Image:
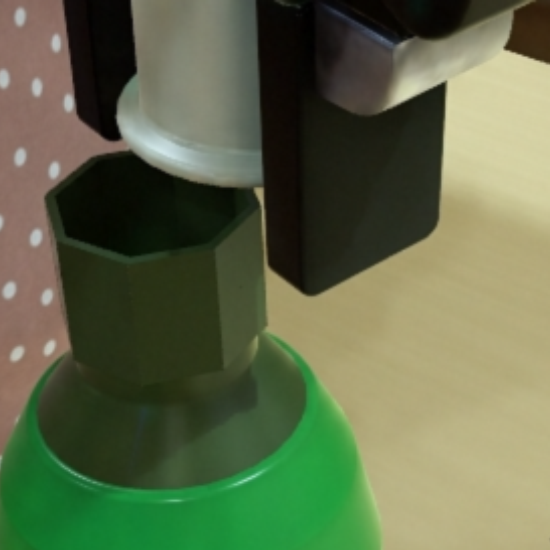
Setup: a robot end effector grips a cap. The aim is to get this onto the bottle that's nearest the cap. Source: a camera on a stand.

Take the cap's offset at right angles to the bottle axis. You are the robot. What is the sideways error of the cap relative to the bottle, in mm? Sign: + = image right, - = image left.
+14.9 mm
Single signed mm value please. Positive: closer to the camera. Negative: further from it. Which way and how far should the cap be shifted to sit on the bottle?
-5.6
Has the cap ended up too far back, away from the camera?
No
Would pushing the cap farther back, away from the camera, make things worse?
No
